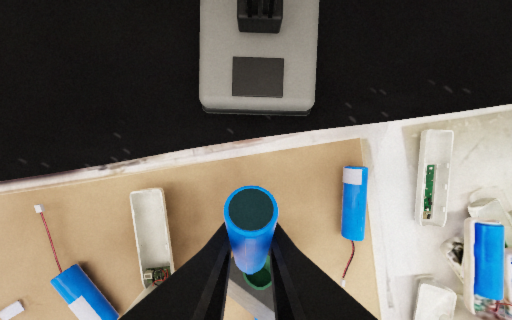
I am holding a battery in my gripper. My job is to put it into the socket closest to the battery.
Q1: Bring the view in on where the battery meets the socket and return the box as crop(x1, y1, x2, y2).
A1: crop(130, 120, 330, 320)
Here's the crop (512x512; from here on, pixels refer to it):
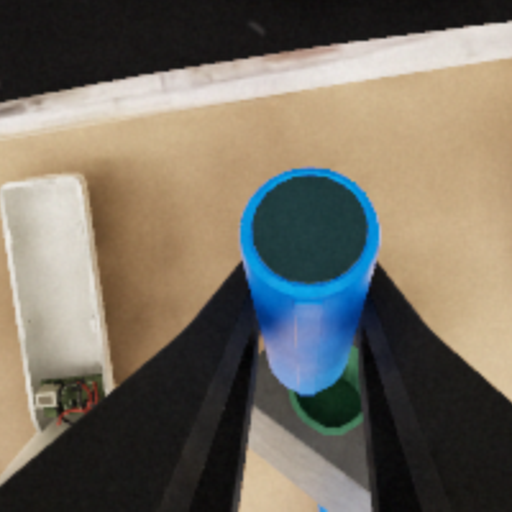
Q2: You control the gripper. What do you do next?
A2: Tilt the battery's back end 13.3° to the far side, pivoting on its leading end. Move the battery 7 mm right and 3 mm to the far side. Then slide it straight in.
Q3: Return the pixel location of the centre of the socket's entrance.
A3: [332, 383]
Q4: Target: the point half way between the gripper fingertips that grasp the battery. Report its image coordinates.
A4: [309, 273]
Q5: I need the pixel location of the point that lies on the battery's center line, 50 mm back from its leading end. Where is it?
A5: [309, 282]
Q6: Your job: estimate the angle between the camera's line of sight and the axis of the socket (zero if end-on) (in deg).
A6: 23.2°
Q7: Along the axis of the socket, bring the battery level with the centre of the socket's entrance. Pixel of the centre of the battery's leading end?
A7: [307, 392]
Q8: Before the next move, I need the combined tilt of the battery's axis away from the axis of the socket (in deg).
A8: 13.3°
